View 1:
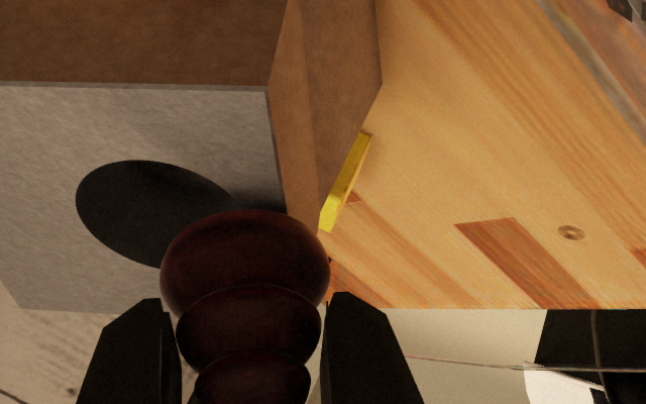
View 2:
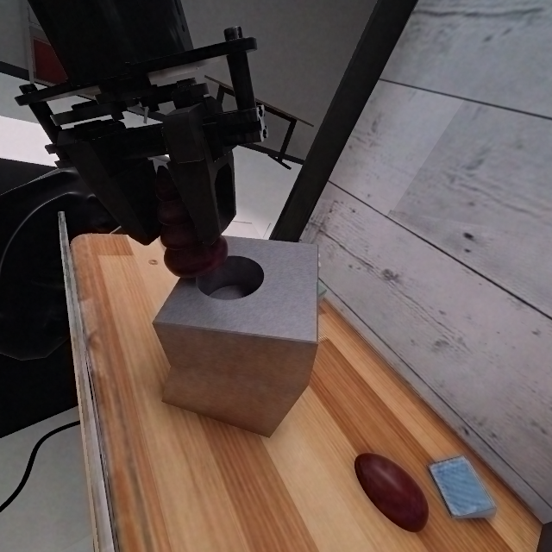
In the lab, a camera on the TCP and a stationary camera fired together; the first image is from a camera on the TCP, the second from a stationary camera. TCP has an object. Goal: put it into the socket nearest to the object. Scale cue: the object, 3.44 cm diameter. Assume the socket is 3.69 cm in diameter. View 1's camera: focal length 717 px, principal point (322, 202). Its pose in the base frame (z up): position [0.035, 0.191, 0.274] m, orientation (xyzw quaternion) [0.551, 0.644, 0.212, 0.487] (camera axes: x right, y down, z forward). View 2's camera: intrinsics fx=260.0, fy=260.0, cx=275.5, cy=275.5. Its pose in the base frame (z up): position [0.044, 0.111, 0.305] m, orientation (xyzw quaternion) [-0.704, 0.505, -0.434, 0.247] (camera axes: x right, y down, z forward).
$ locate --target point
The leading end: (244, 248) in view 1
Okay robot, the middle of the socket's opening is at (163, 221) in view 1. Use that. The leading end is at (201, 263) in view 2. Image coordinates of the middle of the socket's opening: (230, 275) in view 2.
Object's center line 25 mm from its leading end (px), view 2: (184, 222)
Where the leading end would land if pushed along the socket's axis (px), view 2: (202, 267)
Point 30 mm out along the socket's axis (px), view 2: (225, 227)
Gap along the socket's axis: 3 mm
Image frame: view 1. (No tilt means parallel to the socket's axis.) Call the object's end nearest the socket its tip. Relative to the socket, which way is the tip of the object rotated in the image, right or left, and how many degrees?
Left, 13.1 degrees
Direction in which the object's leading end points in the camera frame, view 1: [-0.12, -0.78, 0.61]
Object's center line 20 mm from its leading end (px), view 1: (249, 333)
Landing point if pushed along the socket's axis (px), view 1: (246, 236)
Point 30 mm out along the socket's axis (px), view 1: (122, 347)
